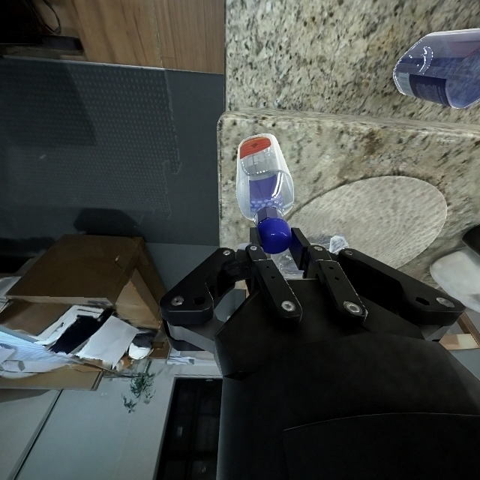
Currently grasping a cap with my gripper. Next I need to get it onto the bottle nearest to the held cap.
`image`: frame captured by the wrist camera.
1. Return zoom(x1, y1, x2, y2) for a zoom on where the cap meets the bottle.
zoom(210, 160, 310, 260)
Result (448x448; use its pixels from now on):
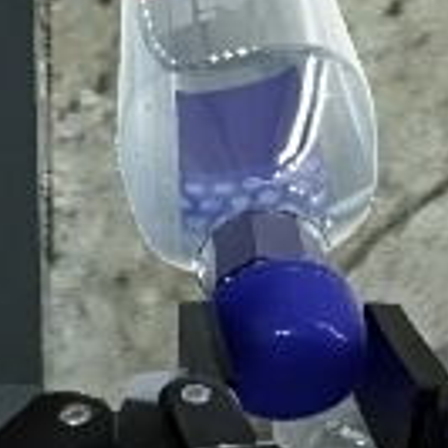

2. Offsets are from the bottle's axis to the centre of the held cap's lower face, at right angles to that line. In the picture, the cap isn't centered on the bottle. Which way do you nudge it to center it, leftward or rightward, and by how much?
Leftward, 2 mm

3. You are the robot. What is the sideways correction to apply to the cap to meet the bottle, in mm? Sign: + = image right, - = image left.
-2 mm

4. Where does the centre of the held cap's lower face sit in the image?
(279, 311)

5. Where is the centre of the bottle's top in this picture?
(269, 302)

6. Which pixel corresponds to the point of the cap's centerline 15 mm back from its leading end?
(289, 361)

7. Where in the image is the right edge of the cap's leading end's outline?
(353, 298)

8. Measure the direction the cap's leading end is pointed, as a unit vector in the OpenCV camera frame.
[-0.01, -0.72, 0.70]

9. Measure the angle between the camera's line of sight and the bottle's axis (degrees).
42.7

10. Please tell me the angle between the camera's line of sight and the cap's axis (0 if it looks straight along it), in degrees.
43.7

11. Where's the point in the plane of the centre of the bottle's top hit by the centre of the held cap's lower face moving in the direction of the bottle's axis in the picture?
(277, 301)

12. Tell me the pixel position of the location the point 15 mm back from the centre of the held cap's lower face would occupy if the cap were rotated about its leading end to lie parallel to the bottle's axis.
(288, 361)
